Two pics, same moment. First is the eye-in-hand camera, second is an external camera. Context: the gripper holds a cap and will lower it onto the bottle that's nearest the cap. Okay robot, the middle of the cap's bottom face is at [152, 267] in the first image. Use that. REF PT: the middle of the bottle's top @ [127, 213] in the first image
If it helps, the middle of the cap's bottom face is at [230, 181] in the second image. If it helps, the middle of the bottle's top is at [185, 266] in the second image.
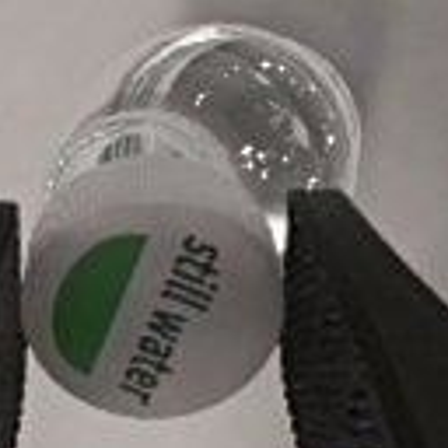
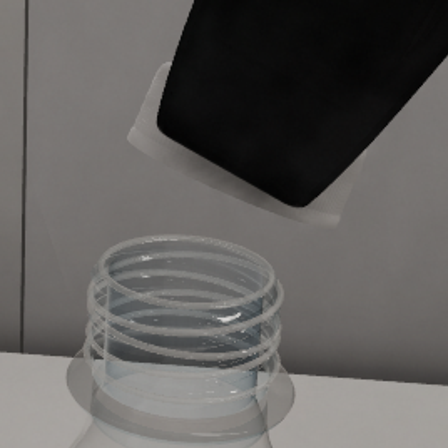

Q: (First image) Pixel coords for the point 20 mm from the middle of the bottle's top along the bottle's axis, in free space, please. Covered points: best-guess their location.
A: [88, 235]

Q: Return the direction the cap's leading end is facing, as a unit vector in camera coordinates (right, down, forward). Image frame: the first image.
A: [0.02, -0.31, 0.95]

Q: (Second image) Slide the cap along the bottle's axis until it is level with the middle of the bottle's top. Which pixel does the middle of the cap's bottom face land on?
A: [225, 254]

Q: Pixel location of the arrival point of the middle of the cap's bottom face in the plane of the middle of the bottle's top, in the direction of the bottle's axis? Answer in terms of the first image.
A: [169, 253]

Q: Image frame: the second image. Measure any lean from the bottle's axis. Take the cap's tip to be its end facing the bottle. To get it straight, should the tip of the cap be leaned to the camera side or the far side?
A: Lean it 12° to the far side.

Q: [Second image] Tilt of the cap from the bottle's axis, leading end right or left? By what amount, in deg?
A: 19° left

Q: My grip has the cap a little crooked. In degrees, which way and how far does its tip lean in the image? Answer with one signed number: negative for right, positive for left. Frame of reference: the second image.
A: 19°

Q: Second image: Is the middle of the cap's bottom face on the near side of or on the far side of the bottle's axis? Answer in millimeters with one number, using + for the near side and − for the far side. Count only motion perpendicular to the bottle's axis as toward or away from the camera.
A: -6

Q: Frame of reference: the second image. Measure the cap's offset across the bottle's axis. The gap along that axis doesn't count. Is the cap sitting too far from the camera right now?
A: Yes

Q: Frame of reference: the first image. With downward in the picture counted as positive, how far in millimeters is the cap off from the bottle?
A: +5 mm

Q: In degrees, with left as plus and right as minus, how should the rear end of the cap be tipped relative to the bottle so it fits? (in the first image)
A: +11°

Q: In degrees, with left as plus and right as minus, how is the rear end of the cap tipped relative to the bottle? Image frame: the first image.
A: -11°
